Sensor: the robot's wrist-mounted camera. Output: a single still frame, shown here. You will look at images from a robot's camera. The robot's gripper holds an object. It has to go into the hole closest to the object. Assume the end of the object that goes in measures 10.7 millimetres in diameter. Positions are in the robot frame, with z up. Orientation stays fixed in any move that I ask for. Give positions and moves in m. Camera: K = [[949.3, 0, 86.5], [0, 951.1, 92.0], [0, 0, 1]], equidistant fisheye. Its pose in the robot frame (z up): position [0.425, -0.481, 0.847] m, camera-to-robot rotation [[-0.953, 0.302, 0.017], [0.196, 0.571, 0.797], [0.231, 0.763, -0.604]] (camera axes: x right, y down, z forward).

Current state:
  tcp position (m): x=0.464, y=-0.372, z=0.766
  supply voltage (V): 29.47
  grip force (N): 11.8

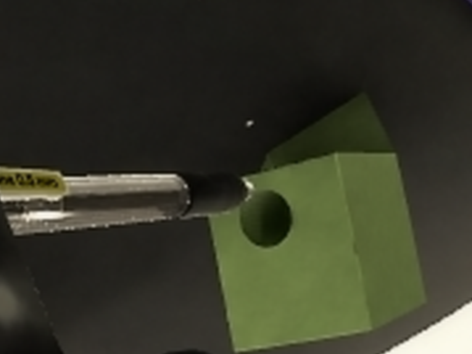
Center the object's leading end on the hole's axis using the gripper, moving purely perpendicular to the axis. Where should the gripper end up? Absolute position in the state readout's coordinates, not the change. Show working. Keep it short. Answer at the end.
Now at x=0.464, y=-0.372, z=0.766
Move by x=0.004, y=0.005, z=0.006
x: 0.464 + 0.004 = 0.468
y: -0.372 + 0.005 = -0.367
z: 0.766 + 0.006 = 0.772
Answer: x=0.468, y=-0.367, z=0.772

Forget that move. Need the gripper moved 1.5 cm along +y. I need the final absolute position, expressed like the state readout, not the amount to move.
x=0.464, y=-0.357, z=0.766
